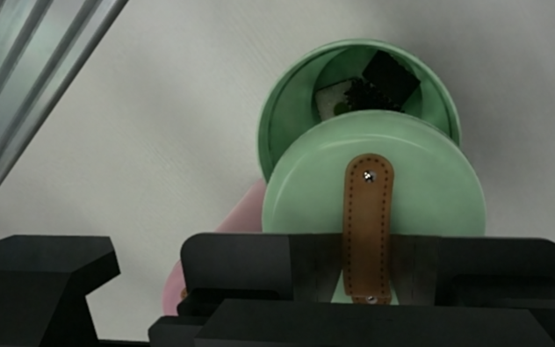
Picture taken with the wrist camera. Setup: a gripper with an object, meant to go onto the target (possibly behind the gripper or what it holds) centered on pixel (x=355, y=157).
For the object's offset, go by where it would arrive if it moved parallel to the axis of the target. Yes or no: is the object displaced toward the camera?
No

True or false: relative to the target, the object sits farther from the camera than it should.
True

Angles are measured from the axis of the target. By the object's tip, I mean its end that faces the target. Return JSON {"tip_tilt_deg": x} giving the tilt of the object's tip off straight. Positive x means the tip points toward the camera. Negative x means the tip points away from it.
{"tip_tilt_deg": -3}

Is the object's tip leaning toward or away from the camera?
It's leaning away from the camera.

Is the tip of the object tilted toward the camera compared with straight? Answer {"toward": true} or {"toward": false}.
{"toward": false}

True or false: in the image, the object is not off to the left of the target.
True

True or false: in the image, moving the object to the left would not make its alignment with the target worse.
True
